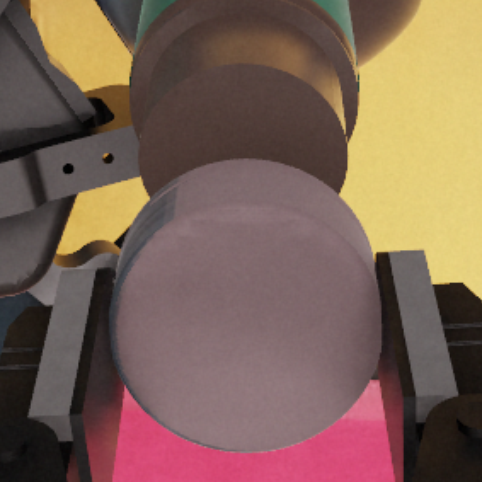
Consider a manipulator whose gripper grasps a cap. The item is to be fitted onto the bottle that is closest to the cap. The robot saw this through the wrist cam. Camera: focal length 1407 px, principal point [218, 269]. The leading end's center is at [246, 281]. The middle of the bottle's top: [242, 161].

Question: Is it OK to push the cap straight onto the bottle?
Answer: Not yet. Tilt the cap's tail end 10° away from the viewer, pivoting on its leading end. Move the cap 17 mm toward the viewer. Then guide it straight on.
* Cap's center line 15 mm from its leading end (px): [245, 320]
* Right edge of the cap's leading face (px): [375, 280]
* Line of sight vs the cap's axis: 22°
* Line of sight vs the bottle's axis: 28°
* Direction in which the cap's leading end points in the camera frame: [0.02, -0.37, 0.93]
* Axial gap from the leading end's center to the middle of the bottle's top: 7 mm
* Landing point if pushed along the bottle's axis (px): [246, 257]
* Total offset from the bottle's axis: 17 mm
